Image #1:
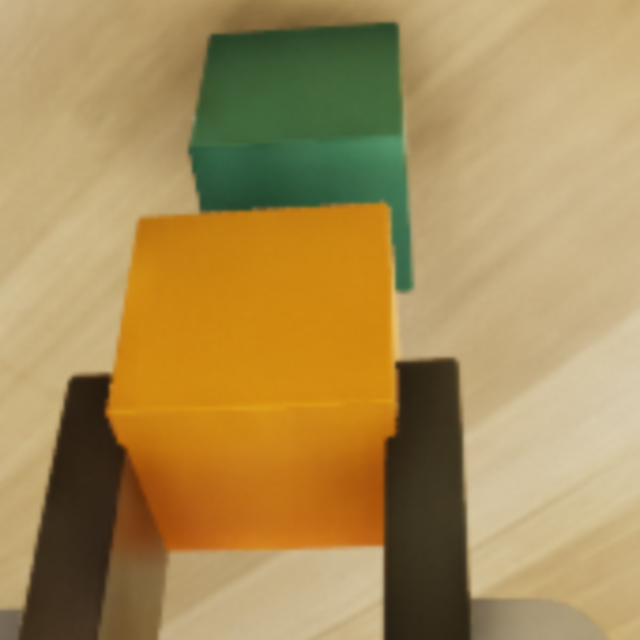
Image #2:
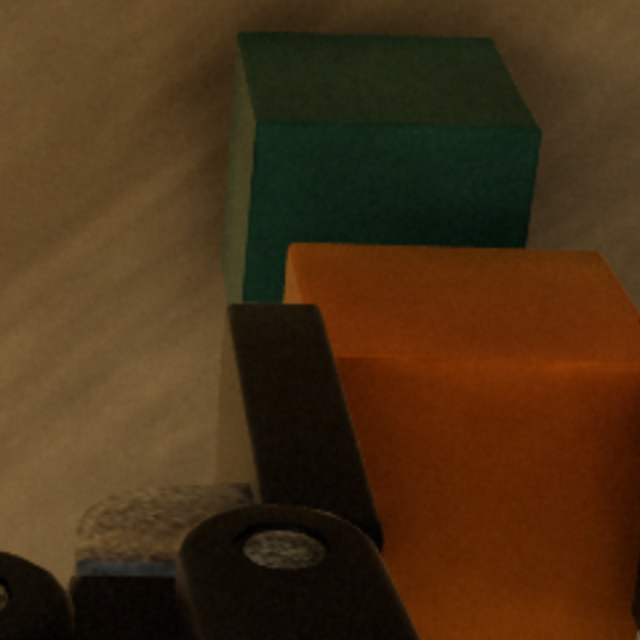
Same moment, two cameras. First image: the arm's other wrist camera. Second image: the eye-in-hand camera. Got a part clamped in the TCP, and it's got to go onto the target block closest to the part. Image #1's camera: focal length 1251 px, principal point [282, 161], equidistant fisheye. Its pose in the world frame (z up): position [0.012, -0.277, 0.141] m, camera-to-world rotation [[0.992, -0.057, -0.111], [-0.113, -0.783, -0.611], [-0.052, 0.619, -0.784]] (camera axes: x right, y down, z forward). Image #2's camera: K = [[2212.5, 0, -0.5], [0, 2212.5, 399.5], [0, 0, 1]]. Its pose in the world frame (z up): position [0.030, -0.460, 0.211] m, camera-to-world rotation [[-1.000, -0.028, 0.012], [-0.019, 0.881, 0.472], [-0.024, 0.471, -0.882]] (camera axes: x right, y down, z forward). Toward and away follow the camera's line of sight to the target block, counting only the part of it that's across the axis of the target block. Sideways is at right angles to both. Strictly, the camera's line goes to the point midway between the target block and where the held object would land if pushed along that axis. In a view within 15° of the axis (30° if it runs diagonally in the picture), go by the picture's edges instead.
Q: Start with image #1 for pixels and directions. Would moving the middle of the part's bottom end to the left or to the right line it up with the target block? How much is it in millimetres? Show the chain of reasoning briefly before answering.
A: Leading end at [276, 290], target block at [305, 225]
Gap along the axis ≈ 16.4 mm
Pushed straight on, it lands at [283, 195]
Its miss has a component of 23.7 px to the left
Scale that way ≈ 8.26 px/mm
Offset = 23.7 / 8.26 = 2.9 mm
=> 2.9 mm right

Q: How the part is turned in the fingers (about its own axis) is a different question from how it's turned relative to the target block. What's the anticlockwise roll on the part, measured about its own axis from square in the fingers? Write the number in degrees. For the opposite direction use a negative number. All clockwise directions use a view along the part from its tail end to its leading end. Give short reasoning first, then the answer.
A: Across its leading end, its midline runs from [159, 295] to [395, 284]
Square in the fingers, that would run from [159, 296] to [395, 283]
So it's rolled about 0°
=> 0

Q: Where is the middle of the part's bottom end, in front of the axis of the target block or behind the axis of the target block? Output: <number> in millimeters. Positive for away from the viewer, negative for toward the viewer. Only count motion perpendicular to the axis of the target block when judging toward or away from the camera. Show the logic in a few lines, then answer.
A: Image #1: leading end at [276, 290], target block at [305, 225]
Image #2: leading end at [429, 388], target block at [385, 256]
Let g be the gap along the axis, d the offset away from image #1's camera, and s the offset to the right in image #1
s ≈ -2.9 mm
In image #1 it looks 7.4 mm out along the axis: 0.66 g + 0.75 d + 0.01 s = 7.4
In image #2 it looks 11.9 mm out along the axis: 0.43 g - 0.78 d - 0.46 s = 11.9
Solving: g = 16.4 mm, d = -4.5 mm
=> -4.5

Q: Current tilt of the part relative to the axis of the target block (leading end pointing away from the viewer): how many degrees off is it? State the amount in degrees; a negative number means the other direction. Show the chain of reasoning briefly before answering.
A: If it were straight, the part would be seen about 44° from end-on
It's seen about 49° from end-on
Its tail end leans 49 - 44 = 5° away from the viewer, so its leading end points toward the viewer
=> -5

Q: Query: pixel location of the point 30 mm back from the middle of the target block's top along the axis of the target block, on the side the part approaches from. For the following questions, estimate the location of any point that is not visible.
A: [294, 412]

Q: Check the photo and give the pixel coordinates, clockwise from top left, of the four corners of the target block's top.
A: [185, 148], [405, 135], [415, 294], [217, 304]

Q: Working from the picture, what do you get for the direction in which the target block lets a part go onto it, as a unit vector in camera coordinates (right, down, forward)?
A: [0.05, -0.62, 0.78]

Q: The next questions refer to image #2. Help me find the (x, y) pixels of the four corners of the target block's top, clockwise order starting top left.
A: [255, 120], [545, 128], [509, 385], [235, 377]

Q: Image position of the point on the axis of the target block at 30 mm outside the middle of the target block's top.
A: [435, 413]

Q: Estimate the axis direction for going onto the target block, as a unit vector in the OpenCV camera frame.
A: [0.02, -0.47, 0.88]

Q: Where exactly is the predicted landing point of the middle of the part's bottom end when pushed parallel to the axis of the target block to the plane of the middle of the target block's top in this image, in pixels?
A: [403, 305]

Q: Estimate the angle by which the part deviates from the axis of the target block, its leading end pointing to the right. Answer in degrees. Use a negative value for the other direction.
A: -1
